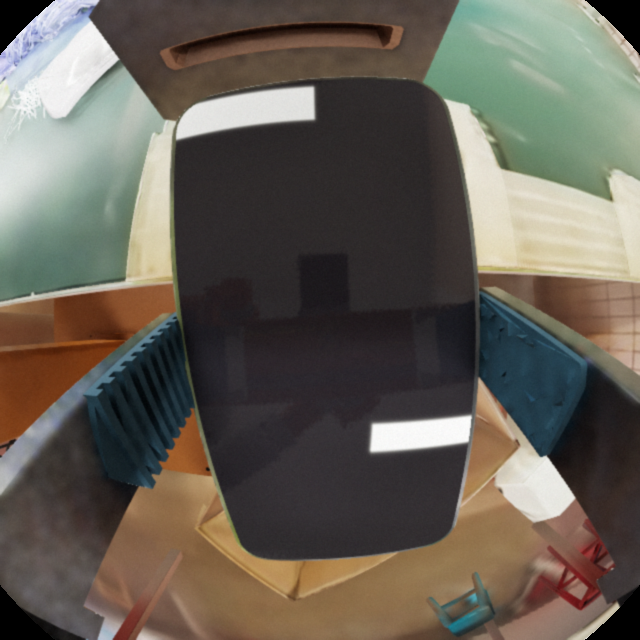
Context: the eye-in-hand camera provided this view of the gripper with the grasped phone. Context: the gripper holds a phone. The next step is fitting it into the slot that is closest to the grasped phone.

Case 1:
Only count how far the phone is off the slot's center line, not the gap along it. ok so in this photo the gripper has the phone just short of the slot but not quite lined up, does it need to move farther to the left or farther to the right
farther to the left

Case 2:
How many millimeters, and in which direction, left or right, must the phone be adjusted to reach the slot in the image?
8 mm, left

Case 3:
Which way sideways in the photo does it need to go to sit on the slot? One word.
left

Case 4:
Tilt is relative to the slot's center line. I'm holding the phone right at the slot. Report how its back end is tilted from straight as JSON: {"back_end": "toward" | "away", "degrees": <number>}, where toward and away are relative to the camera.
{"back_end": "away", "degrees": 7}

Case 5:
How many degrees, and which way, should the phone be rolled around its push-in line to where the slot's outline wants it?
2° clockwise.

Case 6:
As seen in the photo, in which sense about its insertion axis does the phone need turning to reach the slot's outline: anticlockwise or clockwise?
clockwise

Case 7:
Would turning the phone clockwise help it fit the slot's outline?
Yes.

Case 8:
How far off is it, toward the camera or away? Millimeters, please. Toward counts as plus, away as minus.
+1 mm
